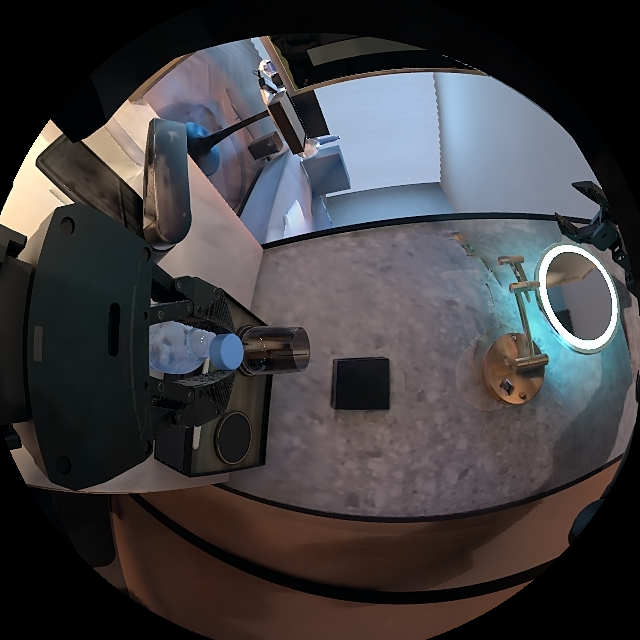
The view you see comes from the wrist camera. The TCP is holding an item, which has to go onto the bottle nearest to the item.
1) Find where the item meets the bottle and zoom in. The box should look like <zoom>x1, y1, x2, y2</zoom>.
<zoom>170, 280, 270, 380</zoom>
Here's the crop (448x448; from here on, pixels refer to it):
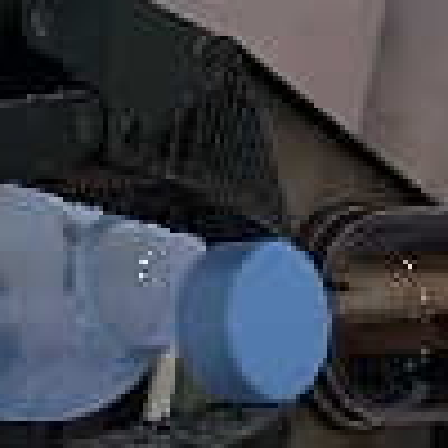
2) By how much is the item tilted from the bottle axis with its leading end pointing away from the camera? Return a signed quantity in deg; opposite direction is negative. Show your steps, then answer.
Leading end at (229, 322)
10 mm back along its center line: (267, 321)
If it were straight, that would be at (267, 321)
The difference has a component of 0.2 px away from the camera
At about 3.44 px/mm, that's 0.2 / 3.44 = 0.1 mm
Its rear end leans asin(0.1 / 10) = 1° that way, so its leading end points toward the camera
Answer: -1
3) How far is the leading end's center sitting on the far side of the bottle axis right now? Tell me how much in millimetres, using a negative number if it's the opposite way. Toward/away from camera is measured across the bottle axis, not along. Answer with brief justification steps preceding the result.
Leading end at (229, 322), bottle at (170, 281)
Gap along the axis ≈ 11.2 mm
Pushed straight on, it lands at (189, 322)
Its miss has a component of 17.7 px away from the camera
Scale that way ≈ 3.53 px/mm
Offset = 17.7 / 3.53 = 5.0 mm
Answer: 5.0
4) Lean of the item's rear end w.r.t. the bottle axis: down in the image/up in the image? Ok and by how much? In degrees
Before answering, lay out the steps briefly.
Leading end at (229, 322)
10 mm back along its center line: (267, 321)
If it were straight, that would be at (267, 321)
The difference has a component of 0.2 px down in the image
At about 5.36 px/mm, that's 0.2 / 5.36 = 0.0 mm
Its rear end leans asin(0.0 / 10) = 0° that way
Answer: 0 deg
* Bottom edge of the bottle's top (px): (173, 346)
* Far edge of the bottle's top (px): (213, 281)
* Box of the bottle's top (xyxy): [122, 216, 213, 346]
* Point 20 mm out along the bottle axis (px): (243, 277)
